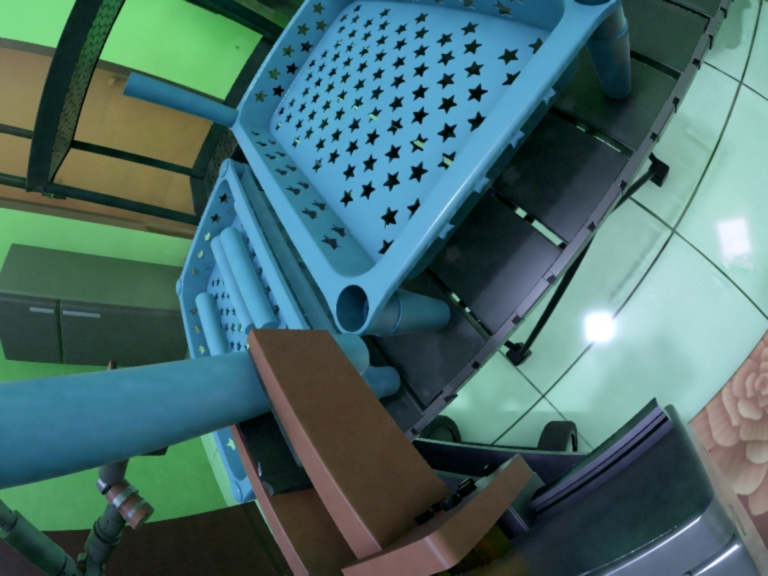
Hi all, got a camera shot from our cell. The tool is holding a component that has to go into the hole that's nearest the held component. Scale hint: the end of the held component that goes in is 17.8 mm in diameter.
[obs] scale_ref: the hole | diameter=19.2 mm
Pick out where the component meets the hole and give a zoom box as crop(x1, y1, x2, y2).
crop(200, 270, 440, 510)
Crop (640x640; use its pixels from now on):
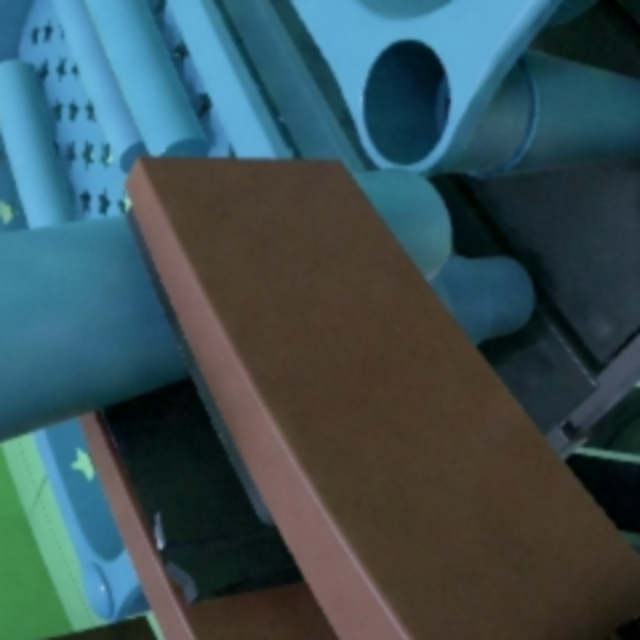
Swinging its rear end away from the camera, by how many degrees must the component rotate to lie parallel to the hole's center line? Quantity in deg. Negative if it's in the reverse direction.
7
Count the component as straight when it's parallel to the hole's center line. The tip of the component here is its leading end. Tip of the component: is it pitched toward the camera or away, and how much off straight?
Away, 7°
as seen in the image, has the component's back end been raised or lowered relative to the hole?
it's been lowered.
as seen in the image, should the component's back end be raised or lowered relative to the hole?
it should be raised.
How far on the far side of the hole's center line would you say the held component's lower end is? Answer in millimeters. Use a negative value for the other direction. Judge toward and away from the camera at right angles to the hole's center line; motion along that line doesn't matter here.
-4.8
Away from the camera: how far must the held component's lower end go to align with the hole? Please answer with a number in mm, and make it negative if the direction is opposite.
4.8
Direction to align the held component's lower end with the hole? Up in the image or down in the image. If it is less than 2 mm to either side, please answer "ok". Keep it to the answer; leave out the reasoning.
Up
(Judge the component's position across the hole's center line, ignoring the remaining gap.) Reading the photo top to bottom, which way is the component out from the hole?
Toward the bottom
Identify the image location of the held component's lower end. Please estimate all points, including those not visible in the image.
[406, 225]
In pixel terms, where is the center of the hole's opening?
[403, 102]
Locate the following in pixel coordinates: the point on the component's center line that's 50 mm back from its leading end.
[118, 306]
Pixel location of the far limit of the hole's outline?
[361, 104]
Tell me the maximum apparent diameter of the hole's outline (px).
125 px
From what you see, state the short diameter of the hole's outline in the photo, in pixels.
86 px
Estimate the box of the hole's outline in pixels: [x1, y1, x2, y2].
[361, 40, 448, 165]
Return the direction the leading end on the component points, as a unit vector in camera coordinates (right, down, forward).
[0.54, -0.03, 0.84]
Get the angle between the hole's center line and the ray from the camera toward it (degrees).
46°
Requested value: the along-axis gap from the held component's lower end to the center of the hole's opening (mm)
3.7 mm
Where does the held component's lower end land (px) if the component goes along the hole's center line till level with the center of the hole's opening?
[424, 224]
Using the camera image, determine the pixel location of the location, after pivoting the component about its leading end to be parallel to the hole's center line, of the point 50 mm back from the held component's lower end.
[87, 238]
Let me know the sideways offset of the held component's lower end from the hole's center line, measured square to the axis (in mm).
19.1 mm
